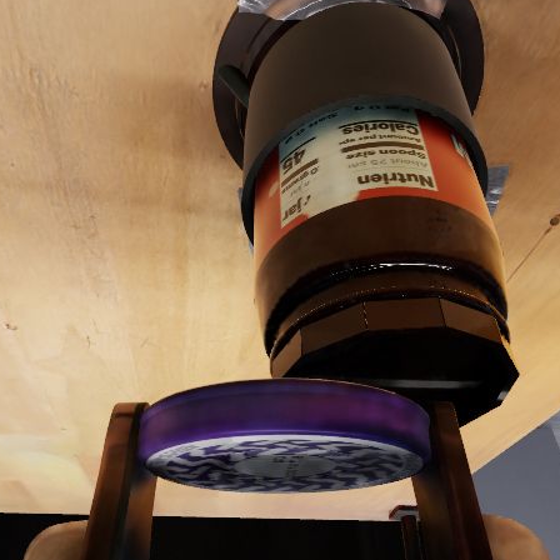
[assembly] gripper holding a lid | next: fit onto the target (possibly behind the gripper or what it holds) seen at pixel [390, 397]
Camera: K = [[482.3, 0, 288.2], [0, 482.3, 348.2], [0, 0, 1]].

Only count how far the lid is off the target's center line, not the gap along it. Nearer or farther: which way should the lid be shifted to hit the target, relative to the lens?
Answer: Farther
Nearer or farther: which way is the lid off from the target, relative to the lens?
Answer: Nearer
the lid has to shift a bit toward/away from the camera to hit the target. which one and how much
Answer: away, 4.2 mm
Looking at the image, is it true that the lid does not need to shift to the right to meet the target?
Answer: No
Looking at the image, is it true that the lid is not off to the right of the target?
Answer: Yes
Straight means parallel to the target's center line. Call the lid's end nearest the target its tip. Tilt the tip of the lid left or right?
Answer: Left
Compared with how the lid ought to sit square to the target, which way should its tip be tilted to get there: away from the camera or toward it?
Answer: Away from the camera
